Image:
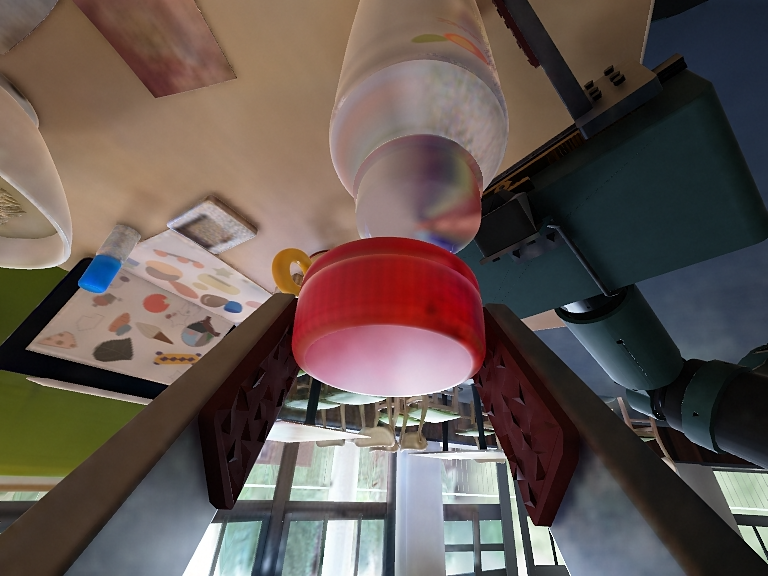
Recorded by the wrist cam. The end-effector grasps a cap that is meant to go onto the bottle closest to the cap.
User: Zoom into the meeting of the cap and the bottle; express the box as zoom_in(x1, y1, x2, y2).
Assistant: zoom_in(220, 120, 560, 460)
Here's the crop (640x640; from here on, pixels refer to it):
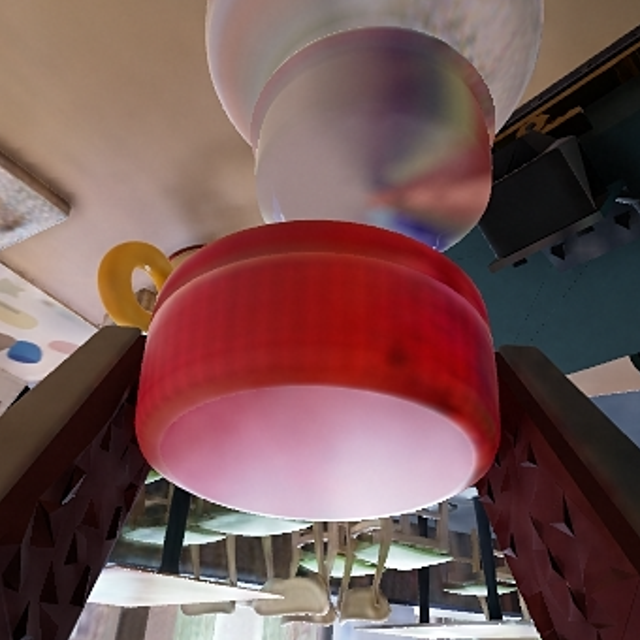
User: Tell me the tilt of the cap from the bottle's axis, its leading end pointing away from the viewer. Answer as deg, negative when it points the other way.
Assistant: 6
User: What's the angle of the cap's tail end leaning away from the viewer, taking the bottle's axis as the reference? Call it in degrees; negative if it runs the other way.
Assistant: -6
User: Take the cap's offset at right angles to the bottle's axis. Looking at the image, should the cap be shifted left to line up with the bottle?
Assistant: No
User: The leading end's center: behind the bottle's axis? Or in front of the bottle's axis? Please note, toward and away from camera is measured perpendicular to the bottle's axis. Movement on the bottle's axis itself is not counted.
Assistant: In front
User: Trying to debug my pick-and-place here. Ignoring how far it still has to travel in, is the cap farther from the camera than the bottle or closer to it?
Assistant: Closer
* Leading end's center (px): (319, 338)
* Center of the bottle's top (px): (371, 200)
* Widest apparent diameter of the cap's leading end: 330 px
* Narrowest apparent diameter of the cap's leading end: 198 px
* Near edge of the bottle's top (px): (377, 100)
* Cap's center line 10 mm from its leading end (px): (317, 407)
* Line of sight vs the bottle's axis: 46°
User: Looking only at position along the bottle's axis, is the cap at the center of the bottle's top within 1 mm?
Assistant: No
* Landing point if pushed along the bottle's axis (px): (325, 189)
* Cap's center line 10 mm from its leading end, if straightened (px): (316, 411)
